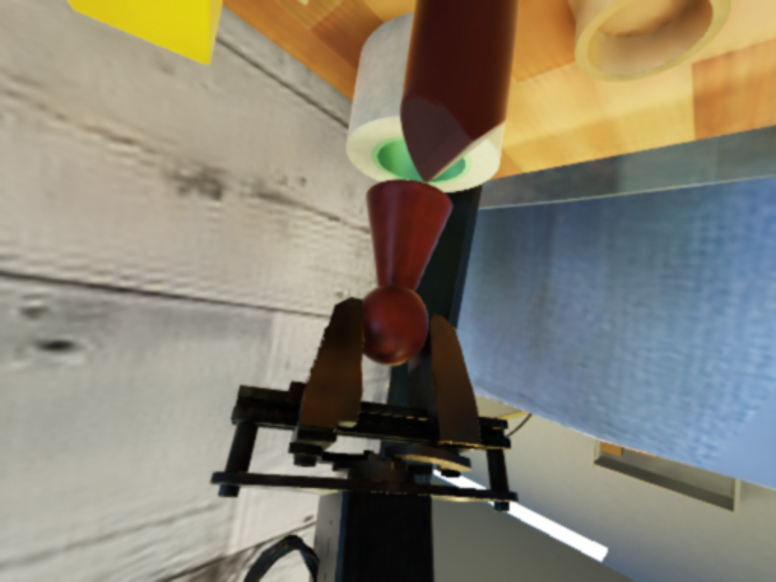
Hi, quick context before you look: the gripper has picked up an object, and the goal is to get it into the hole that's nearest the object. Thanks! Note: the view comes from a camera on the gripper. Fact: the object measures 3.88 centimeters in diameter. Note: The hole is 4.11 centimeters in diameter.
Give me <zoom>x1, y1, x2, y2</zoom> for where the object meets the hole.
<zoom>200, 80, 530, 410</zoom>
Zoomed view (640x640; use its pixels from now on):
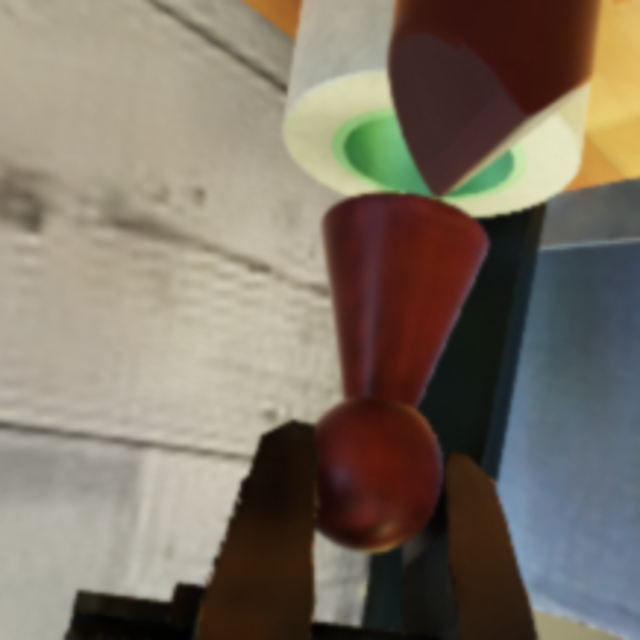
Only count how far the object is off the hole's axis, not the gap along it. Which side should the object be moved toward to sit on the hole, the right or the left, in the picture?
right
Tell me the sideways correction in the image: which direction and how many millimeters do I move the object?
Right, 3.0 mm
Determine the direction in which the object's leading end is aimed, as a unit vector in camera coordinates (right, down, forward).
[0.14, -0.97, 0.22]
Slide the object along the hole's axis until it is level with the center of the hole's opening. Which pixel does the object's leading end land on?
(416, 148)
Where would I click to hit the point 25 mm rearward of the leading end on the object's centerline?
(389, 337)
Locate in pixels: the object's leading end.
(404, 236)
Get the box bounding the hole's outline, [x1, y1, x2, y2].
[343, 113, 514, 196]
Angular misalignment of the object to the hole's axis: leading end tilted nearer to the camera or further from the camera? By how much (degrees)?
8° further
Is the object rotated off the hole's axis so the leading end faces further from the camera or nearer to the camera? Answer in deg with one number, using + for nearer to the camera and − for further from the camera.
-8
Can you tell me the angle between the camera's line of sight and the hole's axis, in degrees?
64
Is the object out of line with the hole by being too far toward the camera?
Yes
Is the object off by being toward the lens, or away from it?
Toward the lens, 5.1 mm.
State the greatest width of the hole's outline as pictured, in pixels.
172
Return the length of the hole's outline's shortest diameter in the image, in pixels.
81
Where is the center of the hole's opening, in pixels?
(427, 160)
